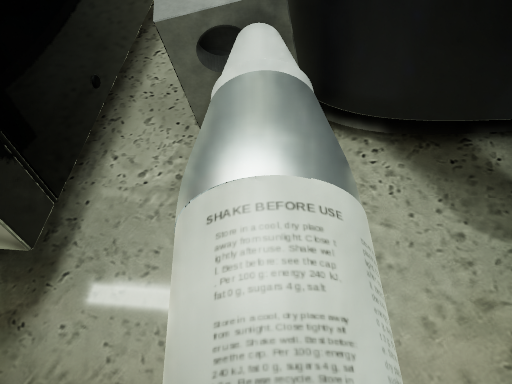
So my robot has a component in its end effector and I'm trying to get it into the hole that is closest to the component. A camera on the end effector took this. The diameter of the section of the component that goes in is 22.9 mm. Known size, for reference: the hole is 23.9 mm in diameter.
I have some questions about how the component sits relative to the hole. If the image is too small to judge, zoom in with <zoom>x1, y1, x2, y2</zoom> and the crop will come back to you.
<zoom>190, 0, 420, 230</zoom>
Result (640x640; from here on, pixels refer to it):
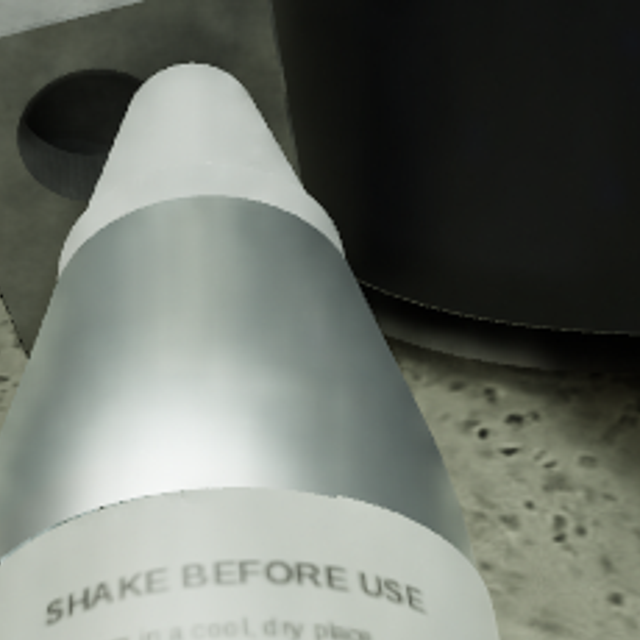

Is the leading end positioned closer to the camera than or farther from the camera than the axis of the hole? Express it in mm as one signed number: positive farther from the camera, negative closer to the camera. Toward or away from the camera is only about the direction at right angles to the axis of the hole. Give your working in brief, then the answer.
Leading end at [190, 109], hole at [96, 138]
Gap along the axis ≈ 5.8 mm
Pushed straight in, it lands at [186, 86]
Its miss has a component of 38.3 px closer to the camera
Scale that way ≈ 5.78 px/mm
Offset = 38.3 / 5.78 = 6.6 mm
Answer: -6.6

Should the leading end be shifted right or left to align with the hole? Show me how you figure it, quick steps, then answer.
Leading end at [190, 109], hole at [96, 138]
Gap along the axis ≈ 5.8 mm
Pushed straight in, it lands at [186, 86]
Its miss has a component of 96.2 px right
Scale that way ≈ 6.68 px/mm
Offset = 96.2 / 6.68 = 14.4 mm
Answer: Left

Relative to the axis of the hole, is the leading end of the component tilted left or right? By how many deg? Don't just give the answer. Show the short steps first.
Leading end at [190, 109]
50 mm back along its center line: [205, 353]
If it were straight, that would be at [234, 351]
The difference has a component of 28.9 px left
At about 8.22 px/mm, that's 28.9 / 8.22 = 3.5 mm
Its tail end leans asin(3.5 / 50) = 4° that way, so its leading end points right
Answer: 4 deg right

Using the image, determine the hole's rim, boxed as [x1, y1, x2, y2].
[17, 68, 174, 202]

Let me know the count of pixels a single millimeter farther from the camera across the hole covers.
5.6

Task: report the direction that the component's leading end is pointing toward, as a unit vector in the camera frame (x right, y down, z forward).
[-0.03, -0.79, 0.61]
